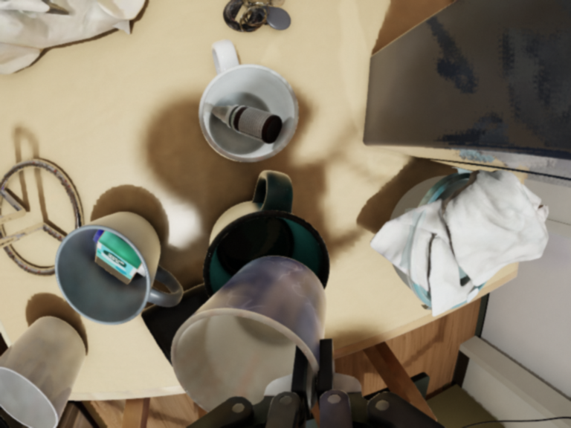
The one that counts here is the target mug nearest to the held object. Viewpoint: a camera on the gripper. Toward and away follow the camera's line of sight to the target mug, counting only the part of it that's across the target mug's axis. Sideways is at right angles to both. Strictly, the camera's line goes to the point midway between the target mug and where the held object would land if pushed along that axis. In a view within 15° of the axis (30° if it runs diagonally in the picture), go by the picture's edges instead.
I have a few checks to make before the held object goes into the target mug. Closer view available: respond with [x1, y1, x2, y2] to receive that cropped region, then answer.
[170, 150, 440, 420]
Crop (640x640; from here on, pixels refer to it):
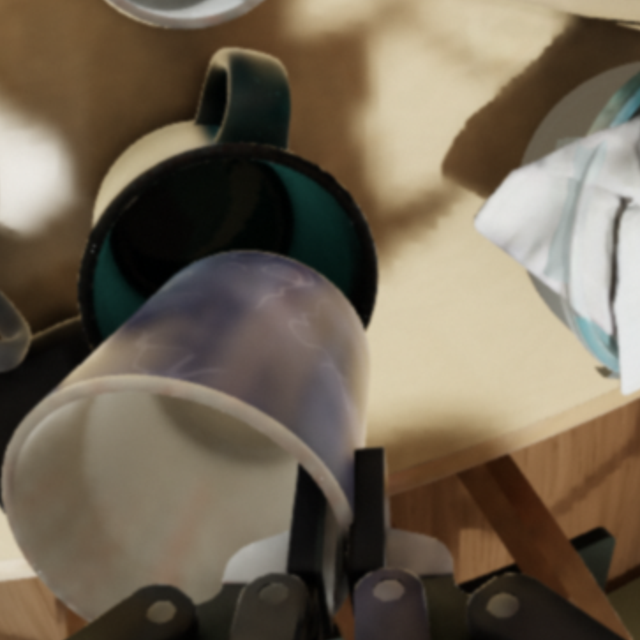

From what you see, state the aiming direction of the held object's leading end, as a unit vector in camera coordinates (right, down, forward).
[0.17, -0.14, 0.98]

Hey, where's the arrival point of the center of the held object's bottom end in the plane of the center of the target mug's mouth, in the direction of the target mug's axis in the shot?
(243, 338)

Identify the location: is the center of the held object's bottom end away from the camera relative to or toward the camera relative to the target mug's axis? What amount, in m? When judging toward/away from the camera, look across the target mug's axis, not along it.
away, 0.016 m

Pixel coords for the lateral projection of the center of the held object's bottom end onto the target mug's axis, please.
(245, 316)

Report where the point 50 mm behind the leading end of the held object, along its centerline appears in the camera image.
(216, 440)

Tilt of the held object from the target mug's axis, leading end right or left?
right

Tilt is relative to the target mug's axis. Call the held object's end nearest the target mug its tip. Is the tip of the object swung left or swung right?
It's swung right.

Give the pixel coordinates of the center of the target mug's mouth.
(235, 295)

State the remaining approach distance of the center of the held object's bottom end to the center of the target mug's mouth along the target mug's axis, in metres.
0.017 m

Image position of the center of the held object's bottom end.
(253, 361)

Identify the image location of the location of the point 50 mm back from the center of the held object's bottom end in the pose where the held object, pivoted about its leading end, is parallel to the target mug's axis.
(294, 446)

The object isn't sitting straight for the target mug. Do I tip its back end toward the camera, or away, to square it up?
Away

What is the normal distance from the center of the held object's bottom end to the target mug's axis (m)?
0.016 m
